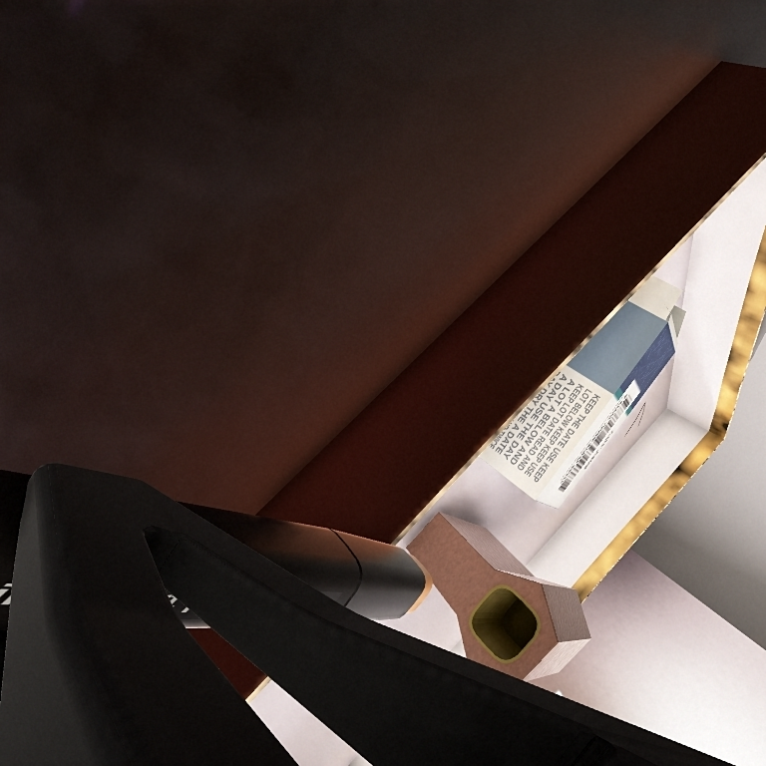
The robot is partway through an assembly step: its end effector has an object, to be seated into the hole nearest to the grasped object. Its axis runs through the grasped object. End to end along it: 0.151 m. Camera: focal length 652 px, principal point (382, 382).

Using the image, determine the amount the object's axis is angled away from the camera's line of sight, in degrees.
31°
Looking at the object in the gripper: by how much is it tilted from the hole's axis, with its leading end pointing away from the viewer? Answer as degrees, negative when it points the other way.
-5
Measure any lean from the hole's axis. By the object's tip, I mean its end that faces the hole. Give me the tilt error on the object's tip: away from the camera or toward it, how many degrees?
Toward the camera, 5°
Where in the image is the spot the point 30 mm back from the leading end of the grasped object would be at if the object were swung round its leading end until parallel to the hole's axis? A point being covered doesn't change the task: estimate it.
(335, 575)
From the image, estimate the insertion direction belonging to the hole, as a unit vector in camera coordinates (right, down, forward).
[0.47, 0.30, 0.83]
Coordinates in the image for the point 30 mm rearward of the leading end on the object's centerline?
(322, 575)
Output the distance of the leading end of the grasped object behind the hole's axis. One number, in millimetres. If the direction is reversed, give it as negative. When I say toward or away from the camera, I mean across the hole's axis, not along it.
-11.8
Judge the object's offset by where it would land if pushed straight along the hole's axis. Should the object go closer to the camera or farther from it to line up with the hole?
Farther
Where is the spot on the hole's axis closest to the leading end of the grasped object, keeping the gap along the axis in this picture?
(358, 625)
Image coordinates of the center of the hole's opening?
(503, 623)
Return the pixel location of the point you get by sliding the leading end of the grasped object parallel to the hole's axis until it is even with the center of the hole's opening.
(536, 597)
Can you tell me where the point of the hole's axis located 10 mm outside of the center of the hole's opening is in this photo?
(494, 623)
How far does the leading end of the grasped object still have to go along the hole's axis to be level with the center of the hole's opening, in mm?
101.0 mm
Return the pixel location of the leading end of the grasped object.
(409, 583)
